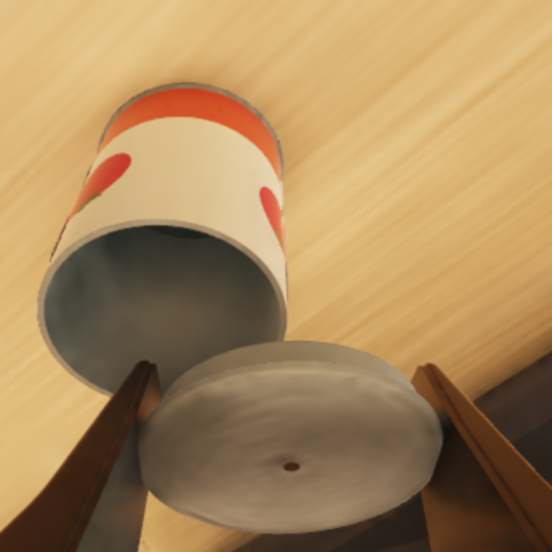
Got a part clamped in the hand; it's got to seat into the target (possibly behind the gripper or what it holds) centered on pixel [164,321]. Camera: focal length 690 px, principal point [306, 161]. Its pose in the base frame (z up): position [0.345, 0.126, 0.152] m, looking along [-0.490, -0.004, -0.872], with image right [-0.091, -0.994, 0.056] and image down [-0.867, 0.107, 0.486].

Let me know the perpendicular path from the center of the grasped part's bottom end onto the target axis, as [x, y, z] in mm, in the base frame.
[5.2, 21.4, 0.0]
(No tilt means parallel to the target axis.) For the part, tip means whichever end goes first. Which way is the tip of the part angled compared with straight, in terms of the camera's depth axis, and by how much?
Toward the camera, 9°
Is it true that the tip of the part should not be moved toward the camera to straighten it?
Yes
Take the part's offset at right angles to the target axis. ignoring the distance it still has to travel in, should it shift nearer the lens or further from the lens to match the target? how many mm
nearer the lens, 1 mm
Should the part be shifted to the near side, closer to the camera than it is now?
Yes
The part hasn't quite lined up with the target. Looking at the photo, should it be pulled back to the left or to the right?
It should be pulled back to the left.
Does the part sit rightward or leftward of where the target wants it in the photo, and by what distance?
Rightward, 22 mm
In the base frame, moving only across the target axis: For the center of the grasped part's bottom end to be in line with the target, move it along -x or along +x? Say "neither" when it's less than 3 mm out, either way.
+x
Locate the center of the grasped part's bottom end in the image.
[289, 421]
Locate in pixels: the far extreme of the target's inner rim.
[163, 404]
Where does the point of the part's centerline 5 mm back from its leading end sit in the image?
[290, 451]
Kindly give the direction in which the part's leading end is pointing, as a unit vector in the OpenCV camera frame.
[-0.05, -0.62, 0.79]
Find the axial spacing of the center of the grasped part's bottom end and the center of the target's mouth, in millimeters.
21 mm
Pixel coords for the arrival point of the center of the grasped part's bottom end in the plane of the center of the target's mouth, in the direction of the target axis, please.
[285, 330]
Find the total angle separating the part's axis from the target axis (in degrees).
9°
